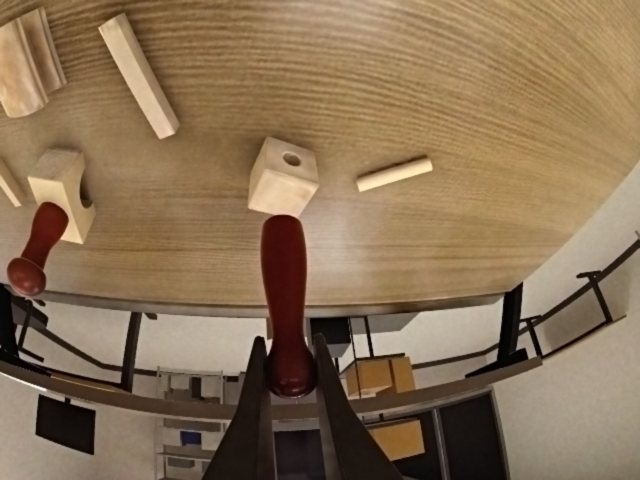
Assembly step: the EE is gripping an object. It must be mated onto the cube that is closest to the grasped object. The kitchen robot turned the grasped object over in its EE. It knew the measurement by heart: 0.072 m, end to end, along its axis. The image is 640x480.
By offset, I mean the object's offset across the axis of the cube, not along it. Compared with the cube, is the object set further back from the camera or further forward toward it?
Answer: Further forward
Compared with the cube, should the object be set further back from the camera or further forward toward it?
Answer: Further back
